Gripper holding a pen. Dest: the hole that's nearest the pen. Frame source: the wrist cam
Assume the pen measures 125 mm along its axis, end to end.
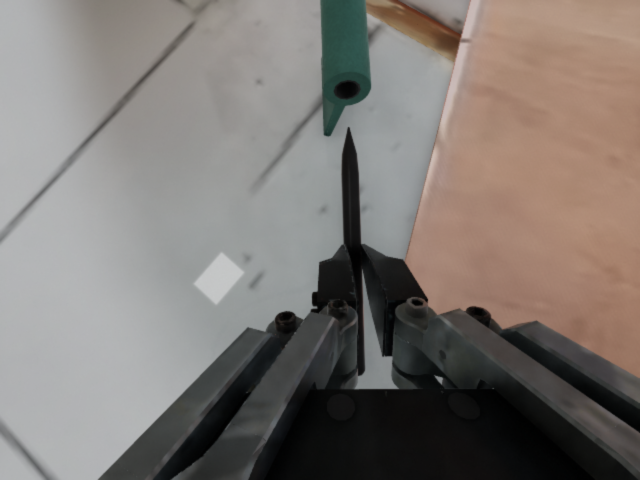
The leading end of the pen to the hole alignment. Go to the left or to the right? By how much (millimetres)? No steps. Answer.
0 mm
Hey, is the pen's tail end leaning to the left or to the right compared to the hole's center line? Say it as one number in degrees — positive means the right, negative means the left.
-1
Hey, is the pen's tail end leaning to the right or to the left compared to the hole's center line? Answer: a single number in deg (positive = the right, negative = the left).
-1
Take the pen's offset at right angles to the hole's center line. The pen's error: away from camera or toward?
Toward the camera.
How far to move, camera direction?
2 mm away from the camera.
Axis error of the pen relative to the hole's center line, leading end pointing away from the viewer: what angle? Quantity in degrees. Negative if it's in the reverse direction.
-9
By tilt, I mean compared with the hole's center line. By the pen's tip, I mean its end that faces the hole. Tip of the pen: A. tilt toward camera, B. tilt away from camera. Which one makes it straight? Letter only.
B
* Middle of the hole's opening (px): x=347, y=90
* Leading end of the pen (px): x=348, y=127
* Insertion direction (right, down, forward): [-0.03, -0.99, 0.16]
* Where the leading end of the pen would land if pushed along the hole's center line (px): x=346, y=87
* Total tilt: 9°
